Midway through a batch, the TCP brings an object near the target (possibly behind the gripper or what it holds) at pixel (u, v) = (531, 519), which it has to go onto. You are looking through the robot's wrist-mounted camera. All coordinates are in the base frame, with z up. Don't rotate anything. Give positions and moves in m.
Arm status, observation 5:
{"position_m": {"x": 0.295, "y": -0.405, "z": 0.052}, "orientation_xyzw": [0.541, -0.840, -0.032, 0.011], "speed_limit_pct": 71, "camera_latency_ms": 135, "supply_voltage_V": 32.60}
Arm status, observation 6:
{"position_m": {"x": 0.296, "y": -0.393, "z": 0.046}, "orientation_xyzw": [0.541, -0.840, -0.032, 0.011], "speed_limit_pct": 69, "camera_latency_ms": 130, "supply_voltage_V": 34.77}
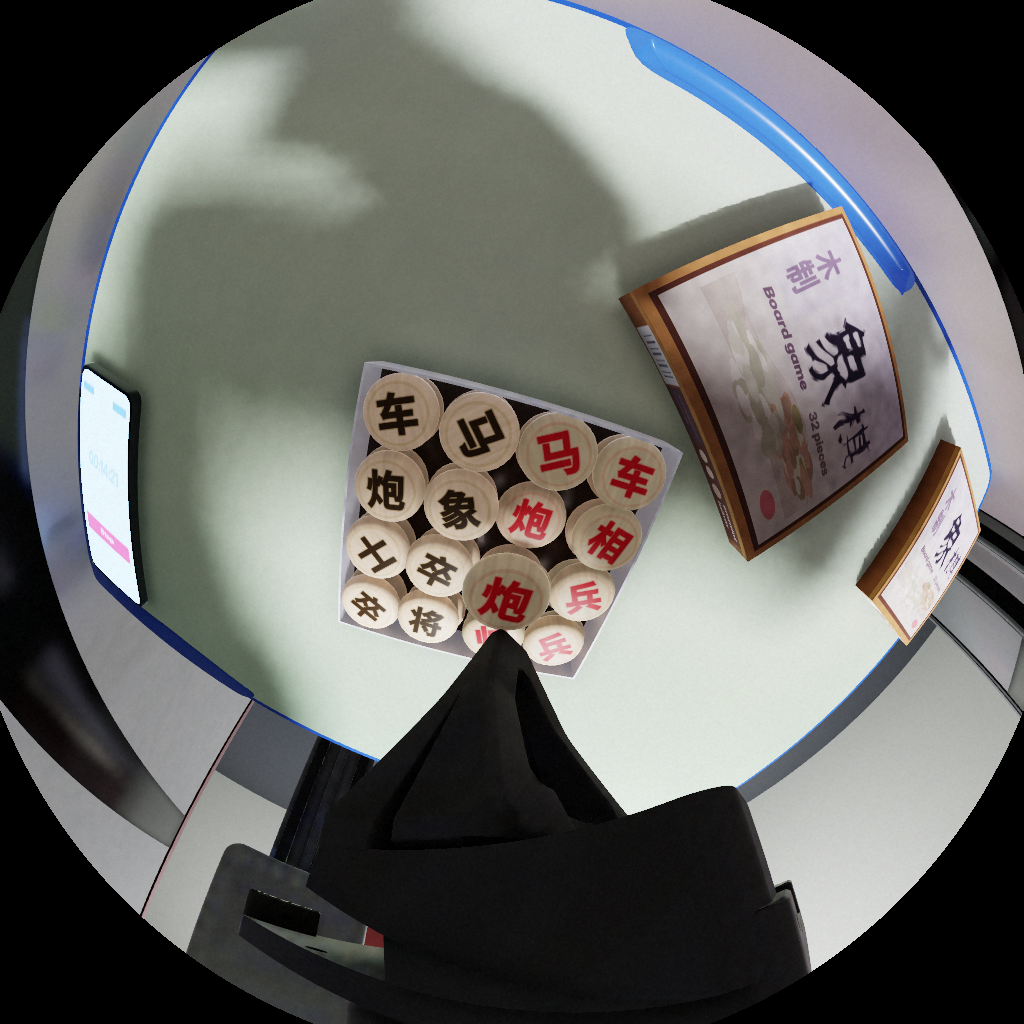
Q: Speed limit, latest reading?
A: 69%
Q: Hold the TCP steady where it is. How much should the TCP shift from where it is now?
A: {"x": 0.000, "y": 0.000, "z": 0.000}
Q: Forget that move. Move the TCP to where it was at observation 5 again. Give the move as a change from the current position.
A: {"x": -0.001, "y": -0.012, "z": 0.006}
